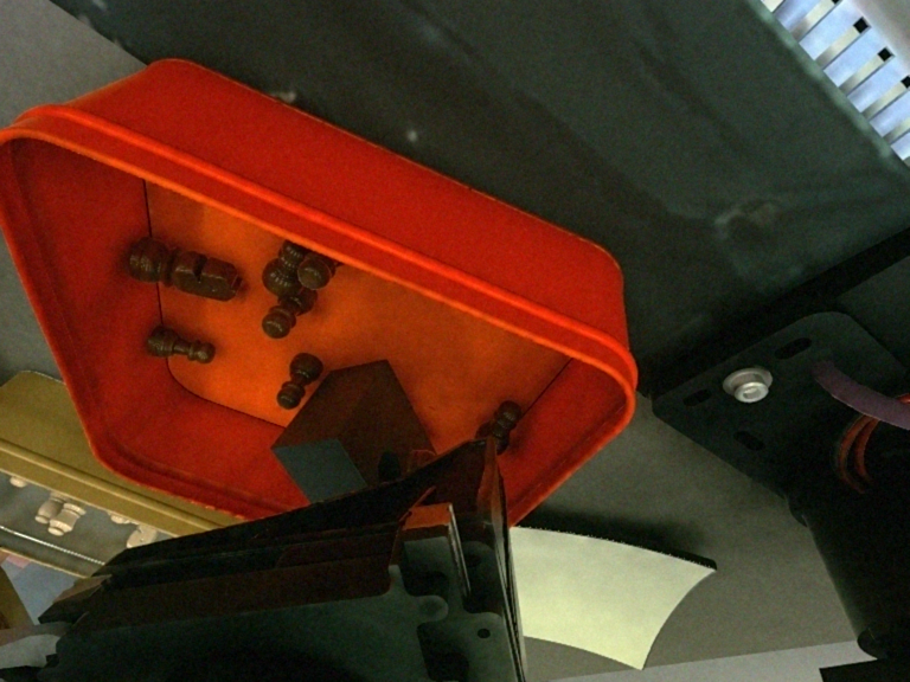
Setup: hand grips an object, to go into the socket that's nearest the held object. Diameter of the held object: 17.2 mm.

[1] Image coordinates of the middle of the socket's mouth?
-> [390, 472]
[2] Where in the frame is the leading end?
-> [413, 471]
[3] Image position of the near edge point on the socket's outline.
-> [378, 473]
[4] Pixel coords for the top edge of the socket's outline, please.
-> [388, 451]
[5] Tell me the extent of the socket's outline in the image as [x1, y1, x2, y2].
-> [378, 451, 400, 494]
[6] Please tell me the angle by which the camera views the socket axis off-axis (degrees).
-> 58°
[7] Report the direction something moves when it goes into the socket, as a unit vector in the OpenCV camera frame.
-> [-0.91, 0.20, 0.37]
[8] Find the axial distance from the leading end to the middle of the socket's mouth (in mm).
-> 12.1 mm
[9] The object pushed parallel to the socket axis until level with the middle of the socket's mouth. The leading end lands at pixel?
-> [389, 473]
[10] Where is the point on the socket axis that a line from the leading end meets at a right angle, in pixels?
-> [413, 469]
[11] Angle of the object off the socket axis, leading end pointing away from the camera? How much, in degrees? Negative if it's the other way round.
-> -6
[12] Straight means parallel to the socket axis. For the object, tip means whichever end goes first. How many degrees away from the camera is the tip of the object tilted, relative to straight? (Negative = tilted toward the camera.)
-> -6°
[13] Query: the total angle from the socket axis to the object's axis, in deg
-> 7°
